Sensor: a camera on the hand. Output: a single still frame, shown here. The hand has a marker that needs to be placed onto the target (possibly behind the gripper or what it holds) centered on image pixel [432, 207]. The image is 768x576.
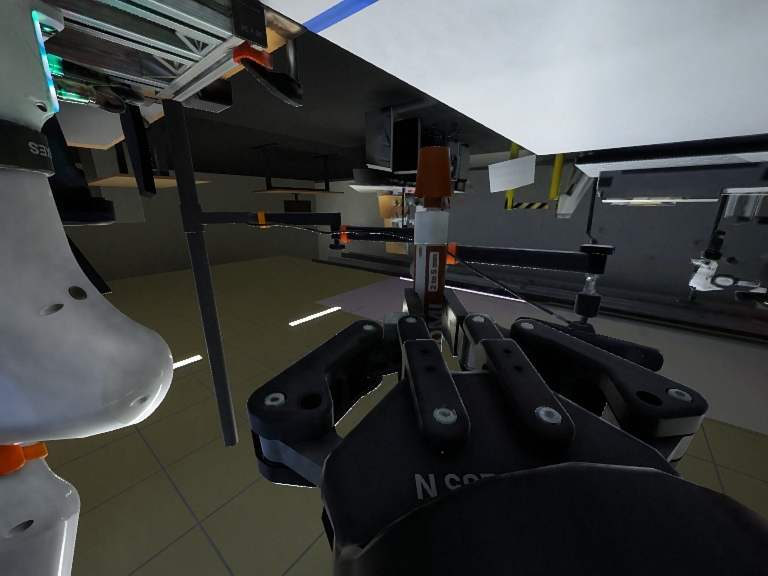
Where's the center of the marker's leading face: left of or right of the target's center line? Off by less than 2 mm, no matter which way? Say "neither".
neither
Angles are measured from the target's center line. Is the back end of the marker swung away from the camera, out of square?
No
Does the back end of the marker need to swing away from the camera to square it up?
Yes
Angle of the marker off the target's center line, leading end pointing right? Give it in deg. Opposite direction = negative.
0
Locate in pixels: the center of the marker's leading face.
(431, 212)
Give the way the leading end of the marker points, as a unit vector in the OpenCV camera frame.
[0.01, -0.98, -0.18]
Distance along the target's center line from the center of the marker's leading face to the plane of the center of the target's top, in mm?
2.3 mm
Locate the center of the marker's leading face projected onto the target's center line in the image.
(432, 212)
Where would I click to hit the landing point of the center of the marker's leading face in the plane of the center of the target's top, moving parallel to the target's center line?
(431, 207)
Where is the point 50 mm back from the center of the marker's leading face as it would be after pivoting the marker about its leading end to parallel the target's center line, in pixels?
(428, 301)
